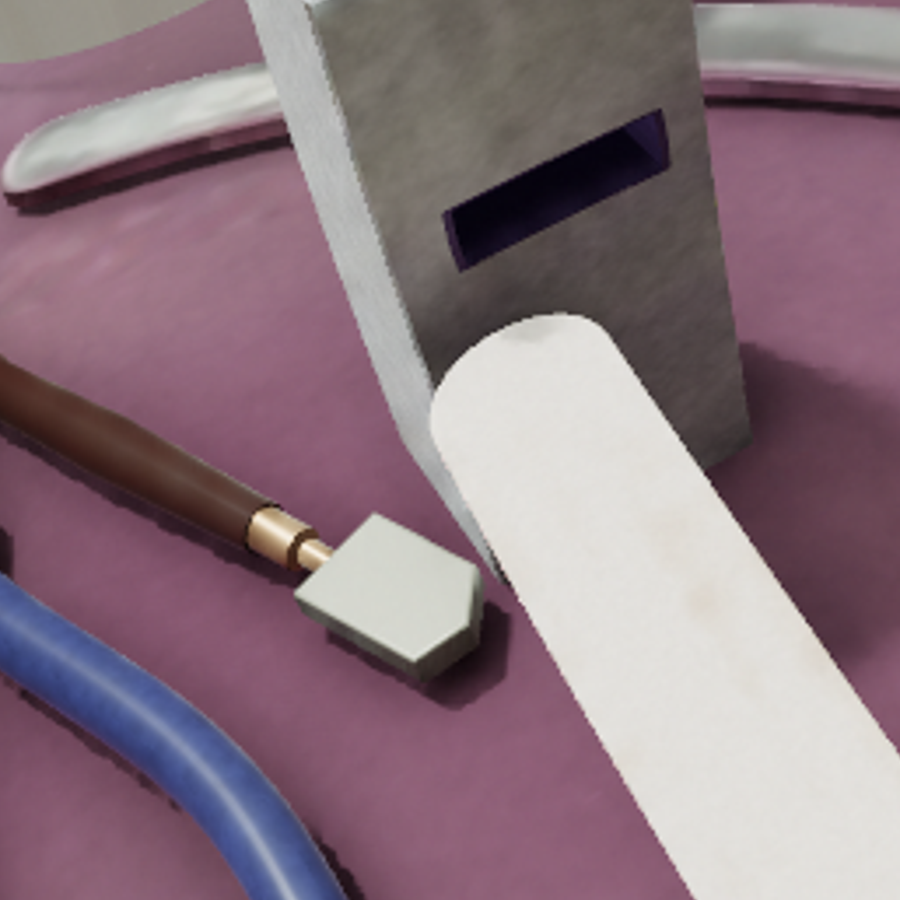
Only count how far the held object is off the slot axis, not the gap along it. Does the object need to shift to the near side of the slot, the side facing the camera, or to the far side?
near
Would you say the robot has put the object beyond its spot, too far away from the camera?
Yes
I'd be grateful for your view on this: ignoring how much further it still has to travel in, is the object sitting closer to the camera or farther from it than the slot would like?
farther
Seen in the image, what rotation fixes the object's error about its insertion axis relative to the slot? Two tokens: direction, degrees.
clockwise 7.8
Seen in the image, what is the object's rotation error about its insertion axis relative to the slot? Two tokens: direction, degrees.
anticlockwise 7.8
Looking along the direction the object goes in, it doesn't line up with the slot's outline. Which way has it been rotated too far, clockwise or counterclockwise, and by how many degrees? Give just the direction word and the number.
counterclockwise 7.8
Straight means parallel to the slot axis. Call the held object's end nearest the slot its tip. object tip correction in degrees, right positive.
-3.8
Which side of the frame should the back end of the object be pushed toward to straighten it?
Right
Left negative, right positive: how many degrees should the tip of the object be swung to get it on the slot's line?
-3.8°
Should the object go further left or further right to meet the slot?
right
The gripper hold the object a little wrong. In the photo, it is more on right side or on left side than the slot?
Left side
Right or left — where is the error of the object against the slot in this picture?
Left
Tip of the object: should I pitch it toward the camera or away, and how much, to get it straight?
Toward, 3.2°
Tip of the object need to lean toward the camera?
Yes
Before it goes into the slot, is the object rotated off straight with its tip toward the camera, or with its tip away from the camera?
It's rotated with its tip away from the camera.
